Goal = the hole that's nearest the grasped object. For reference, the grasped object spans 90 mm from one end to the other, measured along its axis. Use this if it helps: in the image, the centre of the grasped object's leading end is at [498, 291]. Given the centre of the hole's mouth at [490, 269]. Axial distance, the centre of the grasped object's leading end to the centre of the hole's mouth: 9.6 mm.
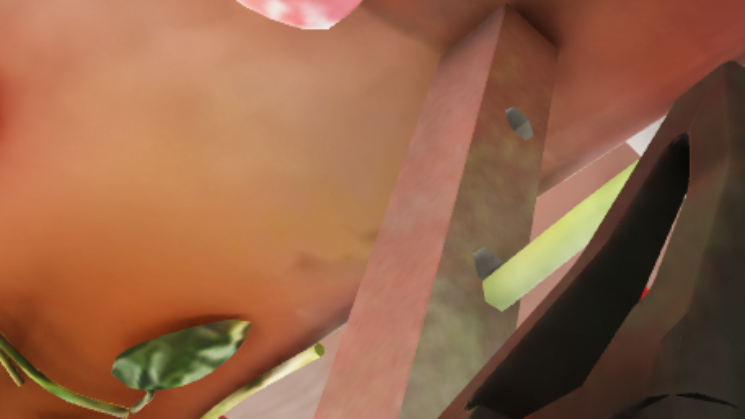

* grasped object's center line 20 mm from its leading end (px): [554, 250]
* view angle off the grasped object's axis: 39°
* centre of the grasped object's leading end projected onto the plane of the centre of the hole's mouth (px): [465, 315]
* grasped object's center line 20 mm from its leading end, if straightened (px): [570, 241]
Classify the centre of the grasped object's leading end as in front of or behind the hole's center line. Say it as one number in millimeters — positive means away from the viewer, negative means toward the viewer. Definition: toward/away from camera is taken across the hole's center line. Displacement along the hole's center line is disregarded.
-16
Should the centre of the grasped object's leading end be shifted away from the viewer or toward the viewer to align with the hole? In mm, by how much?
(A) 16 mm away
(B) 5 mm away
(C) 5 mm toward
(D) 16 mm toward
A
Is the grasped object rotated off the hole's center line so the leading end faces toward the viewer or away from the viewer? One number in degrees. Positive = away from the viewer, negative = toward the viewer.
+16
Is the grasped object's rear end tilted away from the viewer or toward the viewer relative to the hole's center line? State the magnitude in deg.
16° toward
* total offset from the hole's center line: 17 mm
